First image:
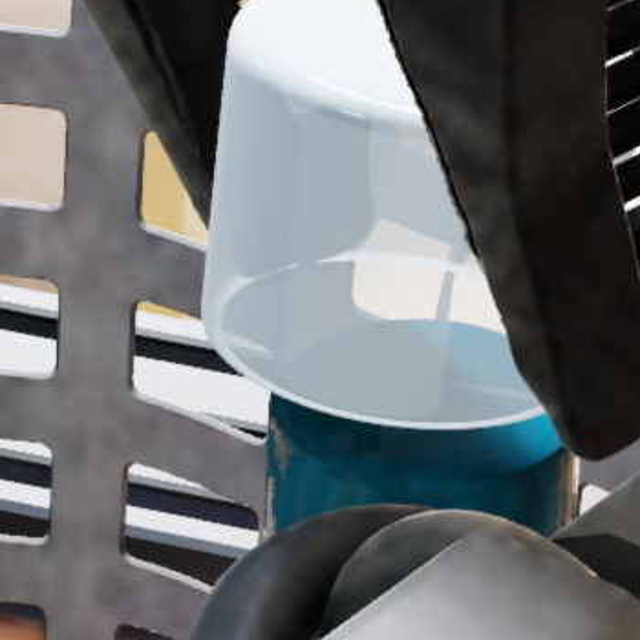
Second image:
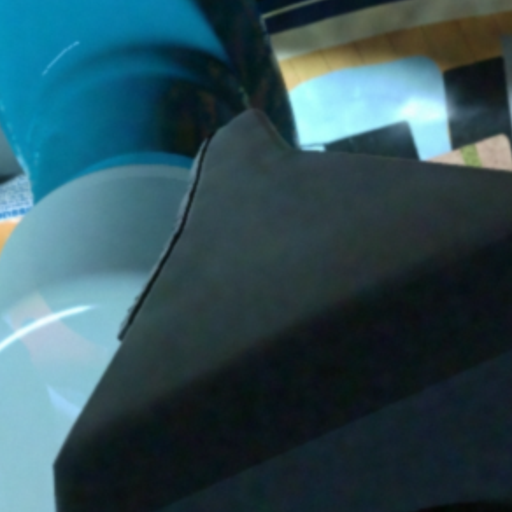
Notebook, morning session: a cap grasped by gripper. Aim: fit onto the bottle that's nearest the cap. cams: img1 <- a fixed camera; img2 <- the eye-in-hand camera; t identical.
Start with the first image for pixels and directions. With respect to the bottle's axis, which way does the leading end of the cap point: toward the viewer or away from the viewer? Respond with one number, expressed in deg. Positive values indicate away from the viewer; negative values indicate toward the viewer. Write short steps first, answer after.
Leading end at (400, 339)
10 mm back along its center line: (414, 229)
If it were straight, that would be at (404, 233)
The difference has a component of 5.4 px away from the viewer
At about 6.11 px/mm, that's 5.4 / 6.11 = 0.9 mm
Its tail end leans asin(0.9 / 10) = 5° that way, so its leading end points toward the viewer
Answer: -5
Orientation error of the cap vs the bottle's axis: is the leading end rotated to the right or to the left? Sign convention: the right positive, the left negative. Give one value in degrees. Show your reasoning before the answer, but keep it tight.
Leading end at (400, 339)
10 mm back along its center line: (414, 229)
If it were straight, that would be at (404, 233)
The difference has a component of 10.4 px to the right
At about 12.31 px/mm, that's 10.4 / 12.31 = 0.8 mm
Its tail end leans asin(0.8 / 10) = 5° that way, so its leading end points to the left
Answer: -5
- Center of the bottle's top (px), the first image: (425, 389)
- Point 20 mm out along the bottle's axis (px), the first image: (434, 179)
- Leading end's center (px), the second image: (149, 307)
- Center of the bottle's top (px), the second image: (149, 262)
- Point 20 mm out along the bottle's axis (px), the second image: (155, 379)
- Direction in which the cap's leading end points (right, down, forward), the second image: [0.12, -0.37, 0.92]
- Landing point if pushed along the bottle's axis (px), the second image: (147, 280)
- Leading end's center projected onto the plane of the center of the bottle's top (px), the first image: (398, 391)
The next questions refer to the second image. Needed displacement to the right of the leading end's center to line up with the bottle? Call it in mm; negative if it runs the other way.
0.3
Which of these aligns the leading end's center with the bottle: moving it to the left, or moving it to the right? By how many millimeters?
0.3 mm right
